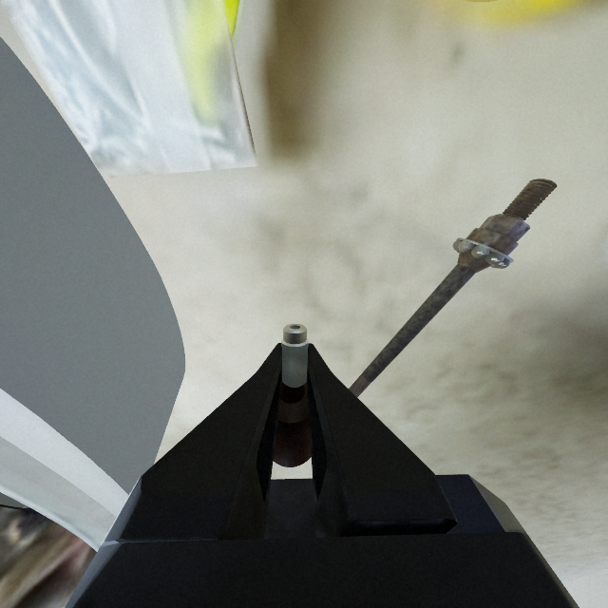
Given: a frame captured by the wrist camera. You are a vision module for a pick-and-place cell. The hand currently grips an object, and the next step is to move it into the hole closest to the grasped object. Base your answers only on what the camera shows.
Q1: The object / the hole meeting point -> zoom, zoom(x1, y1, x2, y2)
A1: zoom(230, 310, 350, 430)
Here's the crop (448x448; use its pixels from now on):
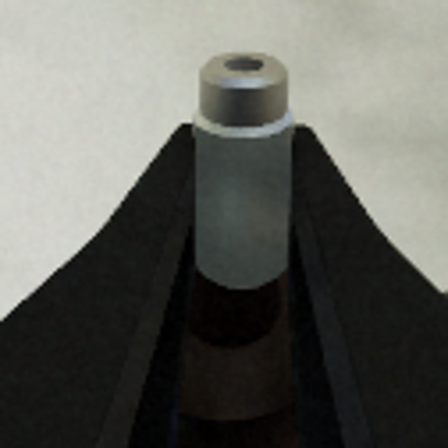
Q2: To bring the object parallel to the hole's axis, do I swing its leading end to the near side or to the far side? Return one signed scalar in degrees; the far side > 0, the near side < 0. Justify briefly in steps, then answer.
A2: Leading end at (242, 266)
30 mm back along its center line: (243, 89)
If it were straight, that would be at (244, 113)
The difference has a component of 28.0 px to the far side
At about 4.22 px/mm, that's 28.0 / 4.22 = 6.6 mm
Its rear end leans asin(6.6 / 30) = 13° that way, so its leading end points to the near side
Answer: 13
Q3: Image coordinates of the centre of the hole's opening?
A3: (231, 299)
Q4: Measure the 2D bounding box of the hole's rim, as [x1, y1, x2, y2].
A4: [179, 258, 282, 347]
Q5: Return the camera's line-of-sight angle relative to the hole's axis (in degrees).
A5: 38°
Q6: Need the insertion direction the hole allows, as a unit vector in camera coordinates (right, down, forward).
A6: [-0.03, 0.90, 0.44]
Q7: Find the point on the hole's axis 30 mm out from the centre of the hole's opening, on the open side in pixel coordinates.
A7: (232, 158)
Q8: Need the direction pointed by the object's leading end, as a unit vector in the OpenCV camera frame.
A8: [-0.02, 0.97, 0.23]
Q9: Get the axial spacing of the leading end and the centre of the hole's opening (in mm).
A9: 8.3 mm
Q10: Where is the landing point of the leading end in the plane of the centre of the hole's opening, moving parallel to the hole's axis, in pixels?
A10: (241, 301)
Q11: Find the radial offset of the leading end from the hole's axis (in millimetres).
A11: 1.7 mm
